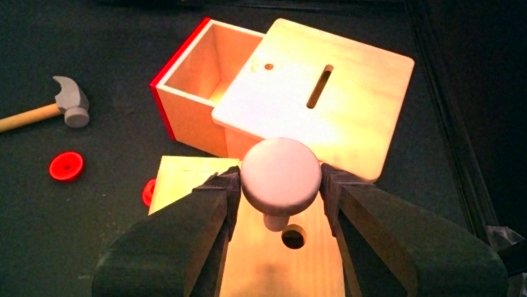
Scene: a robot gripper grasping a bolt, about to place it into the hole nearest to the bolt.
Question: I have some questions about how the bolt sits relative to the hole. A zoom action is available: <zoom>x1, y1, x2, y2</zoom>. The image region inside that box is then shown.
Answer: <zoom>210, 160, 320, 270</zoom>
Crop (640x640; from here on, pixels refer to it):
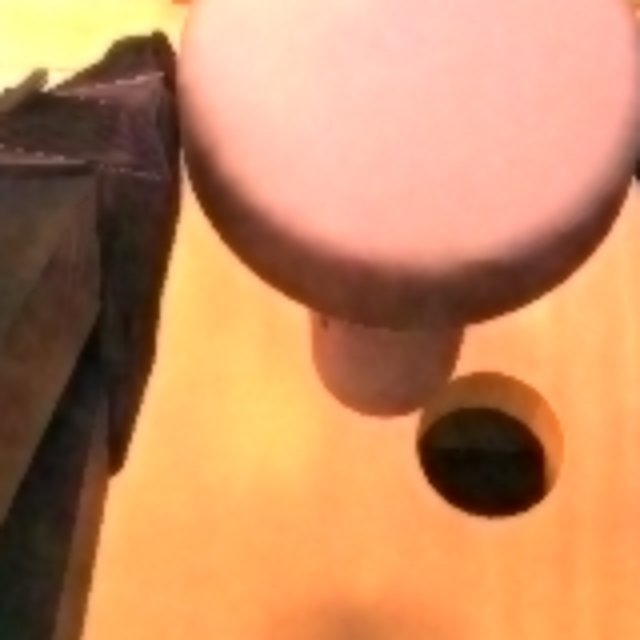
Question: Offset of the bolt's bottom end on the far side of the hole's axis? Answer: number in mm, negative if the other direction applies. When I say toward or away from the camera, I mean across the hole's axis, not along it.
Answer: -6
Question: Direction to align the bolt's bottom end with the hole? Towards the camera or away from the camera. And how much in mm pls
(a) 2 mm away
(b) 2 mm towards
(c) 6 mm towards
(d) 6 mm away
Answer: d
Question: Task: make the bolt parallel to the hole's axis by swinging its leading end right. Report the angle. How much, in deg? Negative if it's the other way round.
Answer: -1
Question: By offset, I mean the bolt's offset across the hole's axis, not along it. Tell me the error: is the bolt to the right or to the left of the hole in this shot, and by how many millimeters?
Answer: To the left, 12 millimeters
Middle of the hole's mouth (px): [490, 443]
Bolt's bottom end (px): [384, 348]
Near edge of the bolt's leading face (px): [367, 417]
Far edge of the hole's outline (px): [504, 373]
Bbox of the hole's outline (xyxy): [416, 372, 565, 518]
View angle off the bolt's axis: 22°
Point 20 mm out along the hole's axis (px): [509, 380]
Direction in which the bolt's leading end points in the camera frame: [-0.01, 0.55, 0.83]
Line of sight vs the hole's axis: 19°
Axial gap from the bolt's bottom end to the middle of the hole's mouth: 37 mm
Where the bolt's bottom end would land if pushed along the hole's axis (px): [367, 469]
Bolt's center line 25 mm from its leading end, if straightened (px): [399, 240]
